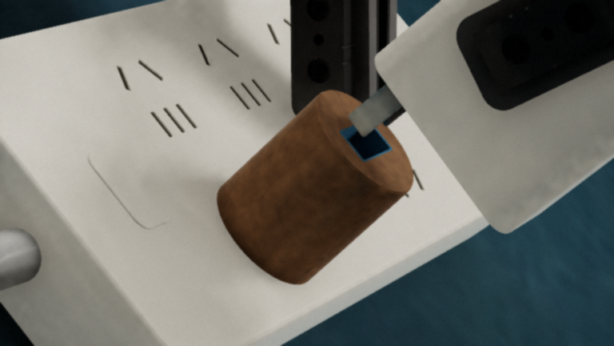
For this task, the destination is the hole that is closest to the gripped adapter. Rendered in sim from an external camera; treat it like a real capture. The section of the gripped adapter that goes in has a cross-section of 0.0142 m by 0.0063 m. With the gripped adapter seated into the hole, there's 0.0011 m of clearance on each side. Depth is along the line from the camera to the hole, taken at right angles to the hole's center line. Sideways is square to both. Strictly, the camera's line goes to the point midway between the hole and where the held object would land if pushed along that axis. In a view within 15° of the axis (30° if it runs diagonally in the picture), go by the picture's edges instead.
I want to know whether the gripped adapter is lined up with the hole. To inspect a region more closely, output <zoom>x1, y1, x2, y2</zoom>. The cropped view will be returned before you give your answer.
<zoom>280, 0, 490, 210</zoom>
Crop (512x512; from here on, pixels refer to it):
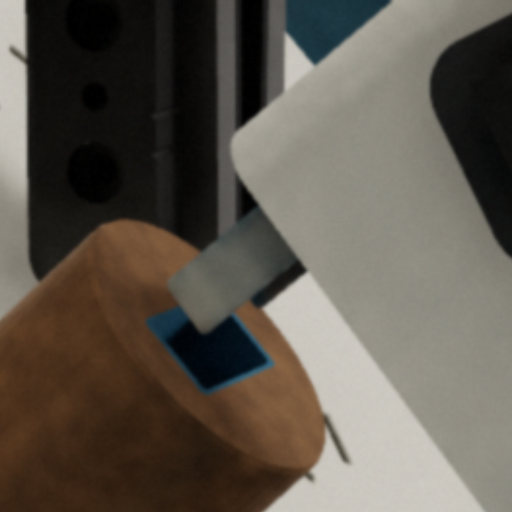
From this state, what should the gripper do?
Tilt the gripped adapter's rear end 3° toward the top of the picture and 3° to the far side, pivoting on its leading end. Shift the gripped adapter 3.1 mm toward the bottom of the picture and 2.7 mm to the far side. Then slide it straight in.
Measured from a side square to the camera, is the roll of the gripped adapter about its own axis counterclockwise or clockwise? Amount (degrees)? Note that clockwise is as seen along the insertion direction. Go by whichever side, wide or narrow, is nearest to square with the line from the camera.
Clockwise, 7°
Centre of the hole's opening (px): [210, 342]
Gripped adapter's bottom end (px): [212, 296]
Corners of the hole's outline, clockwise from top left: [150, 322], [216, 296], [270, 362], [205, 390]
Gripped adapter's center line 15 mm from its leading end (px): [323, 205]
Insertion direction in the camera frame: [-0.67, 0.61, 0.42]
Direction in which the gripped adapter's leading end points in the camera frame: [-0.68, 0.56, 0.47]
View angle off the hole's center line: 67°
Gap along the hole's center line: 4.6 mm
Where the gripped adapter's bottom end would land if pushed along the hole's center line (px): [180, 326]
